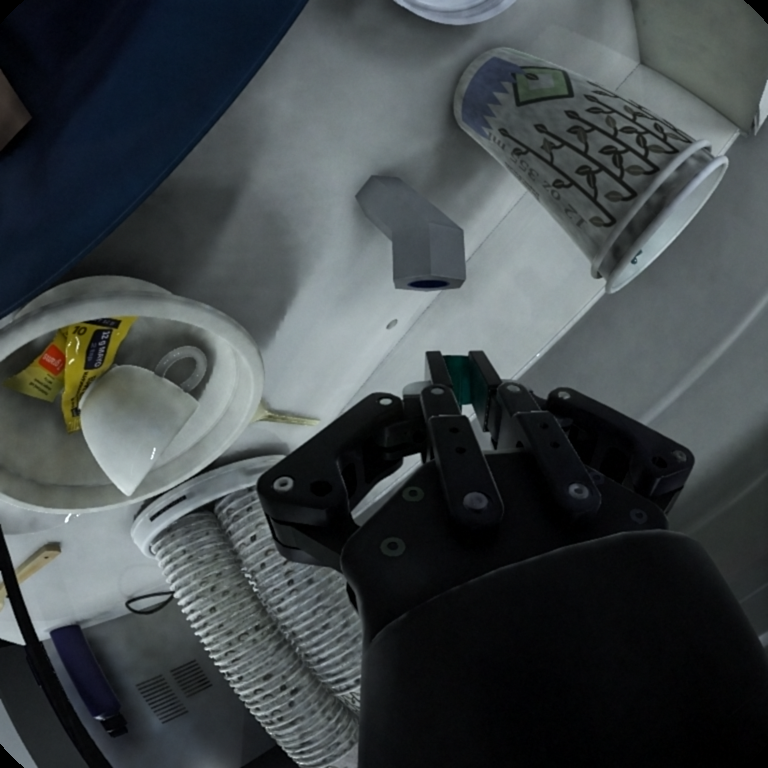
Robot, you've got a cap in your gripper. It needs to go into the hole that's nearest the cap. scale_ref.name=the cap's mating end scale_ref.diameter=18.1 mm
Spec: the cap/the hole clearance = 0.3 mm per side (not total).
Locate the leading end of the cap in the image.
[454, 355]

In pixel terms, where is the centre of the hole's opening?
[428, 284]

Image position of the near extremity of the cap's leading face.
[454, 355]

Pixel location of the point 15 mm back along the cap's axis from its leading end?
[453, 387]

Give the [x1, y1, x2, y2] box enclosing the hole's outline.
[409, 280, 447, 288]

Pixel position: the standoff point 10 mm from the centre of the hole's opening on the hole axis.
[429, 304]

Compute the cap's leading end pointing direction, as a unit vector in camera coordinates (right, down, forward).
[0.01, -1.00, -0.04]

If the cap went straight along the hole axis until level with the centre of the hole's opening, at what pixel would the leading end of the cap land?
[452, 282]
